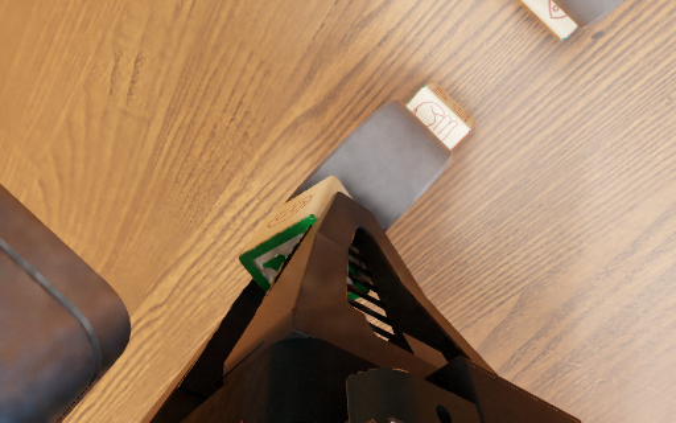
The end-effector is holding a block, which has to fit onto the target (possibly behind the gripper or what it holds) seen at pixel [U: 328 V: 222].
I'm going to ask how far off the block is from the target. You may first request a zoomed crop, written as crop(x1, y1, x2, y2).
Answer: crop(220, 120, 380, 280)
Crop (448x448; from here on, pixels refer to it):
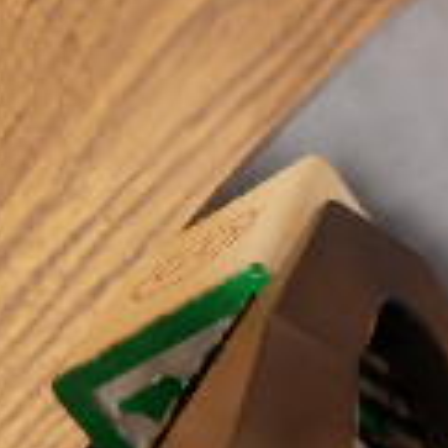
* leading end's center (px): [293, 299]
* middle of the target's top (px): [303, 285]
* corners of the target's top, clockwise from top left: [253, 148], [440, 332], [351, 415], [174, 239]
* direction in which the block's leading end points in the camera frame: [0.19, -0.44, 0.88]
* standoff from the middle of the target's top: 4 mm
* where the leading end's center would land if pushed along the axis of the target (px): [304, 289]
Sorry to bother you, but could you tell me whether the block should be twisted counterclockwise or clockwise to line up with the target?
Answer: Counterclockwise
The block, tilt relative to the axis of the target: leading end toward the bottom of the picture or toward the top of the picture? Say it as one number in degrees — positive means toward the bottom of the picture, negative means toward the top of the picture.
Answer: -6
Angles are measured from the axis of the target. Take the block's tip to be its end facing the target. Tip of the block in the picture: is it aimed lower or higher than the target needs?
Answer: higher
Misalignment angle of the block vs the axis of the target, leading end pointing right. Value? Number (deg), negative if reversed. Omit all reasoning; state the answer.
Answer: -8
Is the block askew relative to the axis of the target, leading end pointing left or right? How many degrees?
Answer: left, 8°
